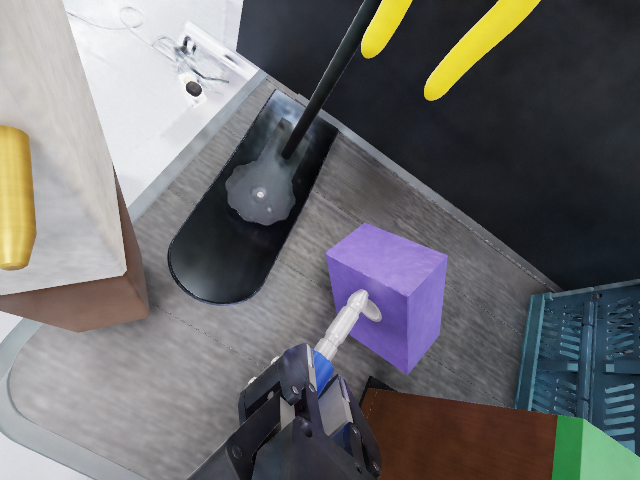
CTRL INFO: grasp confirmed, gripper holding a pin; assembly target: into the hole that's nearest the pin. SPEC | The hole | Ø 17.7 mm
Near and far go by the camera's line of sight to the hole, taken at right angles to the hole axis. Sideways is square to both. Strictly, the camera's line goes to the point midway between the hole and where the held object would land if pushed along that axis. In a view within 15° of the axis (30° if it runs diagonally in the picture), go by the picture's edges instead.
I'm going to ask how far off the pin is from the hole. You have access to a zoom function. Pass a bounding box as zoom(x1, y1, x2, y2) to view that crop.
zoom(270, 220, 410, 360)
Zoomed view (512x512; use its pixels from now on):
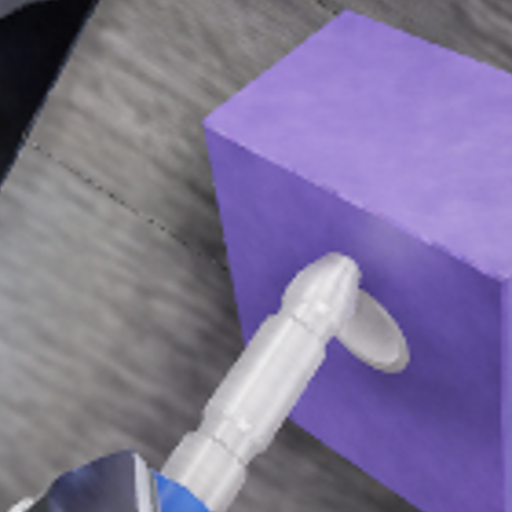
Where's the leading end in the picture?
(343, 265)
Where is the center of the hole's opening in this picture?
(362, 326)
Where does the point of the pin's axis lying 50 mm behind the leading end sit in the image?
(194, 488)
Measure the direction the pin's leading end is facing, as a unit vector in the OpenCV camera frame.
[0.55, -0.63, 0.54]
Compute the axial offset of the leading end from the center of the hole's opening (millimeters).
2 mm
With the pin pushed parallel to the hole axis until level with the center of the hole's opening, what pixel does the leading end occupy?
(351, 258)
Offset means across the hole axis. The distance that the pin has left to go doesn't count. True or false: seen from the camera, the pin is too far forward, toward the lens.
True
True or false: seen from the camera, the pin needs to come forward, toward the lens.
False
